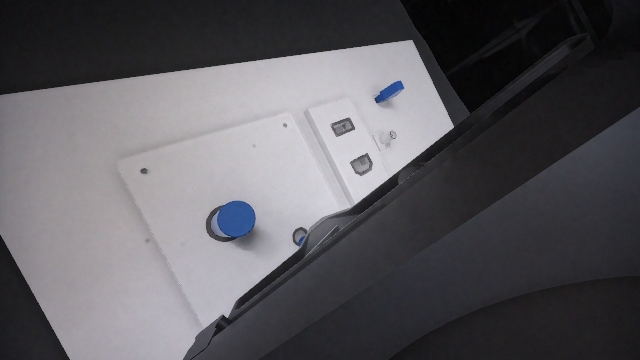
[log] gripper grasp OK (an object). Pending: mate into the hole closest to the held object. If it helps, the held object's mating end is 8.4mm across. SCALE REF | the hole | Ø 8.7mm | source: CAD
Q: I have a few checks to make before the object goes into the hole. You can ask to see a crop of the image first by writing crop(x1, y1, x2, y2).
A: crop(250, 200, 350, 300)
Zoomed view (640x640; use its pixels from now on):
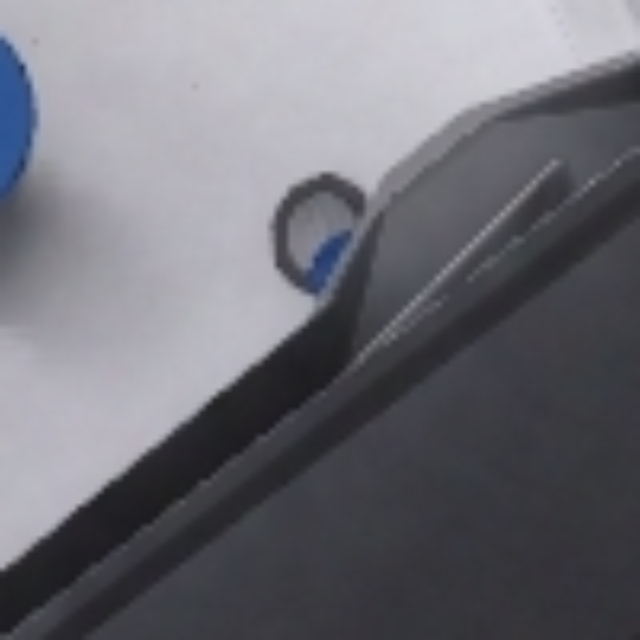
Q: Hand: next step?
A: Swing the object's tail end 12 deg toward the bottom of the picture and 9 deg toward the viewer, pivoting on its leading end. Move the object 4.1 mm toward the top of the picture. Then push it straight in.
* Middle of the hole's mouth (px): (325, 235)
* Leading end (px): (342, 276)
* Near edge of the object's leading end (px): (308, 274)
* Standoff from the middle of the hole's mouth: 5.1 mm
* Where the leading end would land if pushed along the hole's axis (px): (322, 275)
